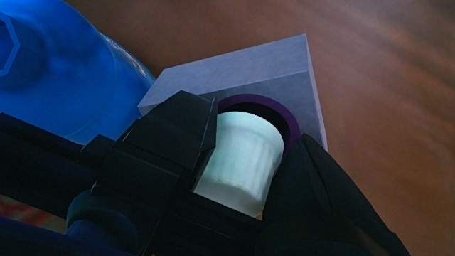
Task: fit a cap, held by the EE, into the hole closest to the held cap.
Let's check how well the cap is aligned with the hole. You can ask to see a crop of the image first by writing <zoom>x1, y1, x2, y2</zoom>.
<zoom>130, 20, 320, 210</zoom>
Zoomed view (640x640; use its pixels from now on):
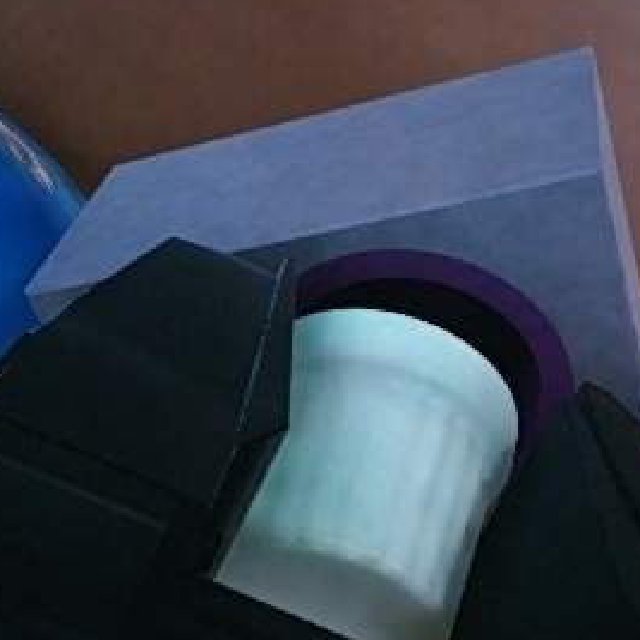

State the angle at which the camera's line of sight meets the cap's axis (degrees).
50.0

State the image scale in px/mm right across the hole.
9.9

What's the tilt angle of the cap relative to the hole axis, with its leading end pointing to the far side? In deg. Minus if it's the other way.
-11.3

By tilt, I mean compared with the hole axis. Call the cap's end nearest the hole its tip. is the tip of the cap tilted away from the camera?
no

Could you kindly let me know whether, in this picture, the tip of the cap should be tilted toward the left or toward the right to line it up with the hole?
The tip should be tilted toward the left.

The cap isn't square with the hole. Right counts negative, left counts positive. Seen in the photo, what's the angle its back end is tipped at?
3.1°

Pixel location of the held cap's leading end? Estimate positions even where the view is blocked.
(383, 401)

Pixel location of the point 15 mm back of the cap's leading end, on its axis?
(348, 529)

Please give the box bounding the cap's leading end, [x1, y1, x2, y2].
[254, 302, 518, 485]

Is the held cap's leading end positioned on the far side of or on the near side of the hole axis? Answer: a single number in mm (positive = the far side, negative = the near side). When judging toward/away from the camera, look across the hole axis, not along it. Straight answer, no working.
-2.6

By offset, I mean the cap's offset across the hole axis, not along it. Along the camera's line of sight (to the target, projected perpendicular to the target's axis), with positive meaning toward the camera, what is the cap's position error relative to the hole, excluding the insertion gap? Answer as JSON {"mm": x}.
{"mm": 2.6}

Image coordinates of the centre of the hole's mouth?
(405, 393)

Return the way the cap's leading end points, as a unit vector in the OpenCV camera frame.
[0.24, -0.72, 0.66]

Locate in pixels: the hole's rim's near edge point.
(427, 280)

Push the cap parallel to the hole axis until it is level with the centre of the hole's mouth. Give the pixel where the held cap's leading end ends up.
(390, 369)

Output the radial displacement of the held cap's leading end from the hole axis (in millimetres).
3.2
